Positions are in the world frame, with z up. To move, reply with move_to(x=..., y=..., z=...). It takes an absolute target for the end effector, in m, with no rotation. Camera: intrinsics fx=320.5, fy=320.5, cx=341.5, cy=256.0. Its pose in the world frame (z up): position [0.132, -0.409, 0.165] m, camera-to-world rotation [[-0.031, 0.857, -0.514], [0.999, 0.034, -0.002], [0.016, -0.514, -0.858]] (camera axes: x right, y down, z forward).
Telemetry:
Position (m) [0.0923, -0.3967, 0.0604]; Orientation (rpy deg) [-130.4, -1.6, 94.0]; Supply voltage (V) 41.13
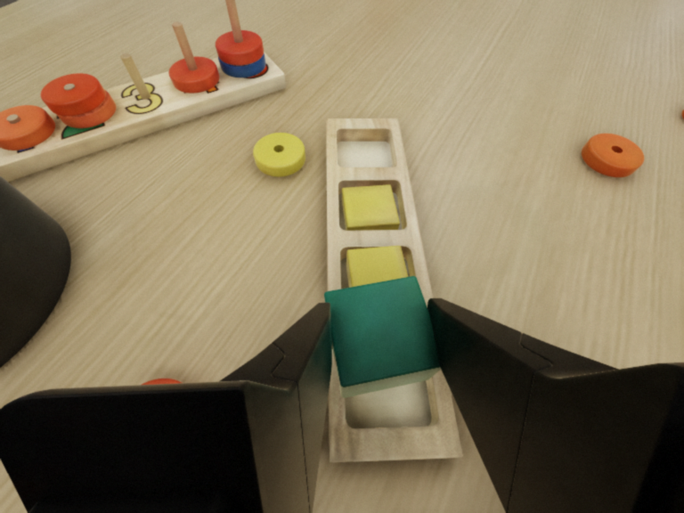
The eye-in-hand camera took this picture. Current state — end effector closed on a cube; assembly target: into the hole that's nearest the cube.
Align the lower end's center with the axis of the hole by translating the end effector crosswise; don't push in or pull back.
move_to(x=0.0992, y=-0.3884, z=0.0604)
